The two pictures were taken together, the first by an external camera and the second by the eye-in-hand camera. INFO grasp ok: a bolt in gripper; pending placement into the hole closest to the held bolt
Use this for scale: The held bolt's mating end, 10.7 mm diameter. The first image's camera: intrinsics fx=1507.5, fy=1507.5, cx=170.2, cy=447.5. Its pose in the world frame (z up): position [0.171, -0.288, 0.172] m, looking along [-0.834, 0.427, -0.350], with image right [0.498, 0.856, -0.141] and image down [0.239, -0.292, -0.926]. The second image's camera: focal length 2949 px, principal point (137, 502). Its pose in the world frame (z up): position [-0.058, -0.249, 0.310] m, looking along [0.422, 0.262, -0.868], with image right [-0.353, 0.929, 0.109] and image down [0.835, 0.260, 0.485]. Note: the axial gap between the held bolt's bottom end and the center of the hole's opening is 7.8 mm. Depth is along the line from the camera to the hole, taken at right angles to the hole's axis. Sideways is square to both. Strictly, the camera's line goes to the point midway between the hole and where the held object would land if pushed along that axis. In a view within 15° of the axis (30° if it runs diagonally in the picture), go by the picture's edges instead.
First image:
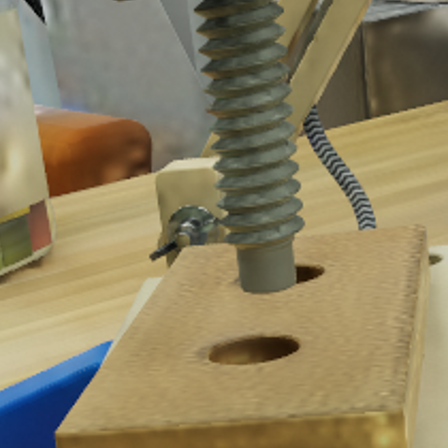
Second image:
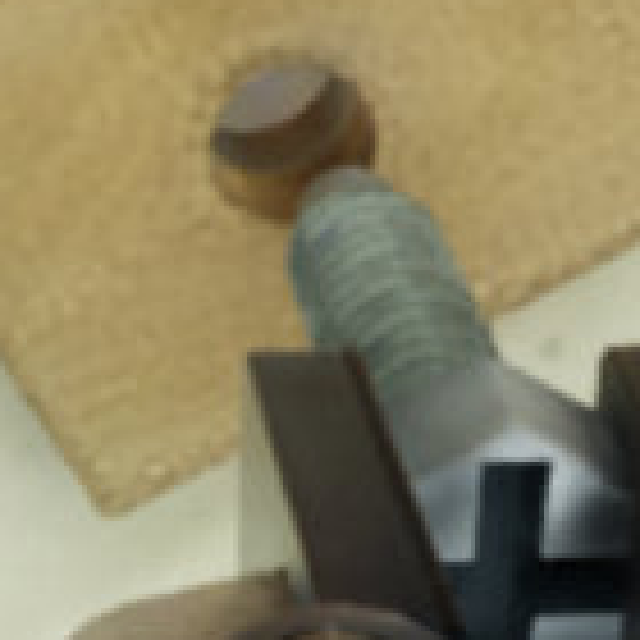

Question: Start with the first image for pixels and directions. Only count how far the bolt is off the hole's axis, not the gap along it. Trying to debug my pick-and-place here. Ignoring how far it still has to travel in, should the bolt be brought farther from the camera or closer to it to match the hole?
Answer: Closer

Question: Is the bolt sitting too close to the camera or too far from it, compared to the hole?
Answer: Too far
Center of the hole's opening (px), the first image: (253, 349)
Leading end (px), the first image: (268, 287)
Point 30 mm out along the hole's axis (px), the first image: (224, 121)
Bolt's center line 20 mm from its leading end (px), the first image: (252, 134)
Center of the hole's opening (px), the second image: (294, 145)
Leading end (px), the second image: (345, 210)
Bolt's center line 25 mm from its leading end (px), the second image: (413, 372)
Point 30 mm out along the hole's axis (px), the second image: (367, 324)
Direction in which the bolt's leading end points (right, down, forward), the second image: [-0.11, -0.50, 0.86]
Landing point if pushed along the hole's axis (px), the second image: (327, 167)
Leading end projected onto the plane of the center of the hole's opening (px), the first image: (275, 344)

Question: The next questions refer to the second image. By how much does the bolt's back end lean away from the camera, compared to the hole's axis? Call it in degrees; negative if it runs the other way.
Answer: +1
